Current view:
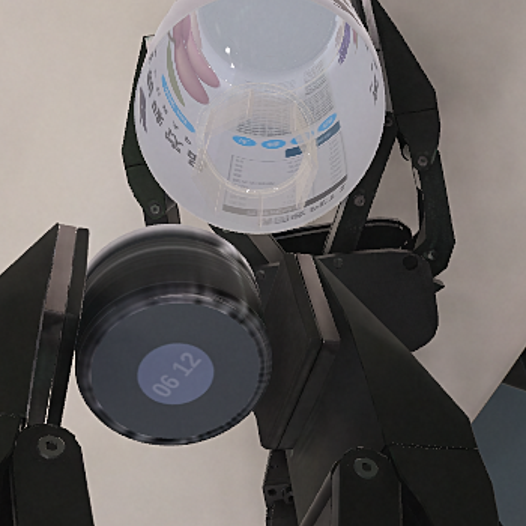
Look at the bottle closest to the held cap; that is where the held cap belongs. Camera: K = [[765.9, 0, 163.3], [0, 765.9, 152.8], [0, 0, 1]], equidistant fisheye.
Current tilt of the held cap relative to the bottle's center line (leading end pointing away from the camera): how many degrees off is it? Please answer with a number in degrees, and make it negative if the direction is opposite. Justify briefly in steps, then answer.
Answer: If it were straight, the held cap would be seen about 35° from end-on
It's seen about 31° from end-on
Its rear end leans 35 - 31 = 4° nearer to the camera, so its leading end points further from the camera
=> 4
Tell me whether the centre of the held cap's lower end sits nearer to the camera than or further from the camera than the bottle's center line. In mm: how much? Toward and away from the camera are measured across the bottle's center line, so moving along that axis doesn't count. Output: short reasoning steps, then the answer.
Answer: Leading end at (166, 306), bottle at (254, 173)
Gap along the axis ≈ 36.1 mm
Pushed straight on, it lands at (191, 213)
Its miss has a component of 51.1 px further from the camera
Scale that way ≈ 4.31 px/mm
Offset = 51.1 / 4.31 = 11.9 mm
=> Further, 11.9 mm
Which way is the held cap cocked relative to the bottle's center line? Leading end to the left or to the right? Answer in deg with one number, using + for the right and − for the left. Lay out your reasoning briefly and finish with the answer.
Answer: Leading end at (166, 306)
20 mm back along its center line: (176, 374)
If it were straight, that would be at (146, 379)
The difference has a component of 27.9 px to the right
At about 6.68 px/mm, that's 27.9 / 6.68 = 4.2 mm
Its rear end leans asin(4.2 / 20) = 12° that way, so its leading end points to the left
=> -12
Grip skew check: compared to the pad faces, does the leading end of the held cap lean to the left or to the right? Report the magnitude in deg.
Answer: Left, 1°
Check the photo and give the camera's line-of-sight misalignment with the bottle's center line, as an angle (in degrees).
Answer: 24°
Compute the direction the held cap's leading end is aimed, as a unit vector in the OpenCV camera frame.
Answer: [-0.07, -0.33, 0.94]
